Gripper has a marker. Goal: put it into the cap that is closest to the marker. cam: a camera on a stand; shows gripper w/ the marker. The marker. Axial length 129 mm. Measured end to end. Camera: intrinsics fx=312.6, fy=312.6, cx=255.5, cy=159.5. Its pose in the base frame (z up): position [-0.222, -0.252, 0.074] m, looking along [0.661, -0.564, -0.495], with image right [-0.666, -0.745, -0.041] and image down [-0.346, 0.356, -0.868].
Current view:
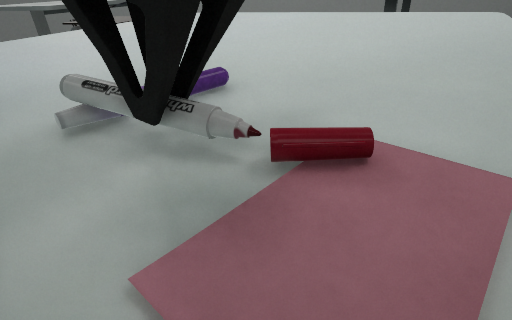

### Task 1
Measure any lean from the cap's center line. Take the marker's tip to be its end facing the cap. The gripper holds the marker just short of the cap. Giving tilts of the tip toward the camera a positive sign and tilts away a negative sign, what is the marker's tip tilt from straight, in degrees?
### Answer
+19°

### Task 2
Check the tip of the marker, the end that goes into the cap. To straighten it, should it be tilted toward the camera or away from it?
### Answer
Away from it

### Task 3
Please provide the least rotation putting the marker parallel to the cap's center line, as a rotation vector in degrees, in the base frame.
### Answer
[-4, 4, 24]

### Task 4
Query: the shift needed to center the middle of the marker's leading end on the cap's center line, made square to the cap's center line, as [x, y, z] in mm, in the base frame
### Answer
[-3.6, 3.5, -3.0]

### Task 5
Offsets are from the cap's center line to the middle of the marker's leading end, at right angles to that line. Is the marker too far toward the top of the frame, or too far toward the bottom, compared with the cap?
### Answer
Too far toward the top

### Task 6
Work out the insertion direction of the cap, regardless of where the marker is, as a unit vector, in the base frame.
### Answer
[-0.69, -0.72, 0.01]

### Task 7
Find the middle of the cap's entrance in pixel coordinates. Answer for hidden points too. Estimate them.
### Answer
[270, 145]

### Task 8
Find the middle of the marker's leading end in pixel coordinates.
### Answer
[261, 134]

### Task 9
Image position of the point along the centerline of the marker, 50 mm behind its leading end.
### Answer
[174, 112]

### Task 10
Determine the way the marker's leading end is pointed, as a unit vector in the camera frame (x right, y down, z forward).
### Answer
[0.90, 0.26, -0.35]

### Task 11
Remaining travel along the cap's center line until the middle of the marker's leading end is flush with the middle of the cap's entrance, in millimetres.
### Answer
3.9 mm

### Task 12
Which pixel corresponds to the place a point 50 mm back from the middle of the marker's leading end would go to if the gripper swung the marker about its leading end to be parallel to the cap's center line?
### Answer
[155, 137]

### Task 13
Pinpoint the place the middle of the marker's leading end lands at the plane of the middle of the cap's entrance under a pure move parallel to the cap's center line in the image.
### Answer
[270, 134]

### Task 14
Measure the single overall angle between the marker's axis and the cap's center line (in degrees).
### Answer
24 deg
